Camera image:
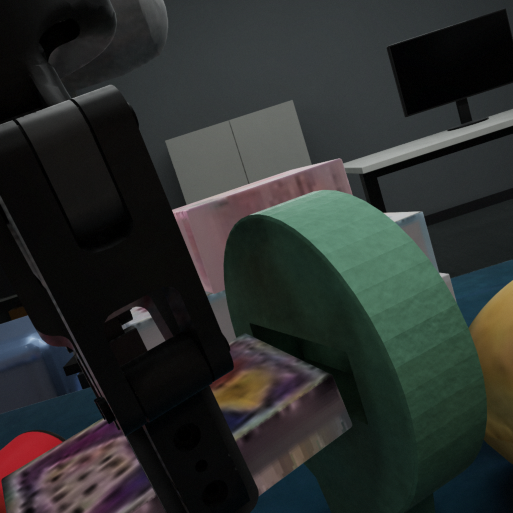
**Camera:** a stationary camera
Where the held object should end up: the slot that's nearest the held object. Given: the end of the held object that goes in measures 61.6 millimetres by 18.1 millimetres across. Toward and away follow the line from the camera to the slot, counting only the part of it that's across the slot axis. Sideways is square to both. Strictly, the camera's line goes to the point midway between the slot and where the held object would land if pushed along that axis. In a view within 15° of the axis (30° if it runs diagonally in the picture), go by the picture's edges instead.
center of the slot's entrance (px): (299, 366)
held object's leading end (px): (293, 371)
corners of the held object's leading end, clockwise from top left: (244, 331), (335, 371), (357, 423), (262, 371)
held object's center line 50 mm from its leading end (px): (163, 457)
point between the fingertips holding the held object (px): (177, 462)
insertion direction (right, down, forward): [0.85, -0.34, 0.40]
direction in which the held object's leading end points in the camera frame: [0.82, -0.45, 0.37]
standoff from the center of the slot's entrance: 4.0 mm
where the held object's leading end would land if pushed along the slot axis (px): (303, 366)
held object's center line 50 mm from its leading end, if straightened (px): (156, 442)
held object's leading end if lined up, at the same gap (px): (290, 371)
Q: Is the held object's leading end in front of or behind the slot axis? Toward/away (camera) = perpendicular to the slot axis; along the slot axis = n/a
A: in front
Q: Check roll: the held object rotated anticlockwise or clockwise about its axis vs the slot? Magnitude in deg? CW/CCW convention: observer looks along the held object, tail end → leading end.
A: clockwise, 3°
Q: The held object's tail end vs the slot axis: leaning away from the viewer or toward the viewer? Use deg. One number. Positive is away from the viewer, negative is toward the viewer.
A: 3
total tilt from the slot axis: 6°
